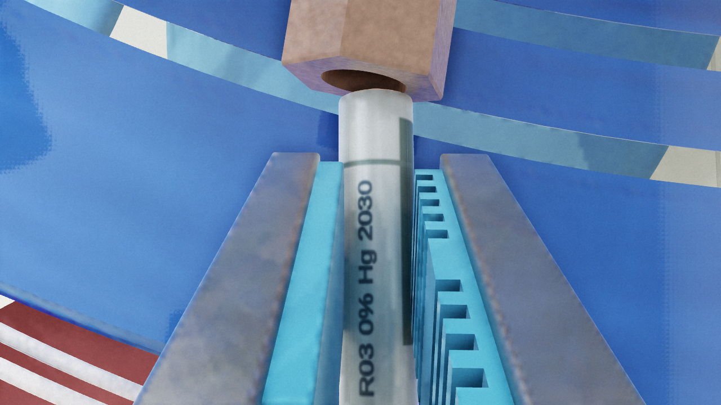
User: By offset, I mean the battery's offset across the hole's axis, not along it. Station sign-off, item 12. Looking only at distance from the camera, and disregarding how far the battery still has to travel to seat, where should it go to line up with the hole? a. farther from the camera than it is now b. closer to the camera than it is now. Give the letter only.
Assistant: b
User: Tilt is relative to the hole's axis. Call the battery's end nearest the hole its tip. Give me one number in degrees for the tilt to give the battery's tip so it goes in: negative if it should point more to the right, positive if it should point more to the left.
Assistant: -9°
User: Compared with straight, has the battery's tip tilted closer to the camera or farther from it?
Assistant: Farther from the camera.
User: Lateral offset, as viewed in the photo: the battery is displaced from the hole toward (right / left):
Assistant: Right
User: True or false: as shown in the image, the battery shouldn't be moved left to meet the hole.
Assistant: False
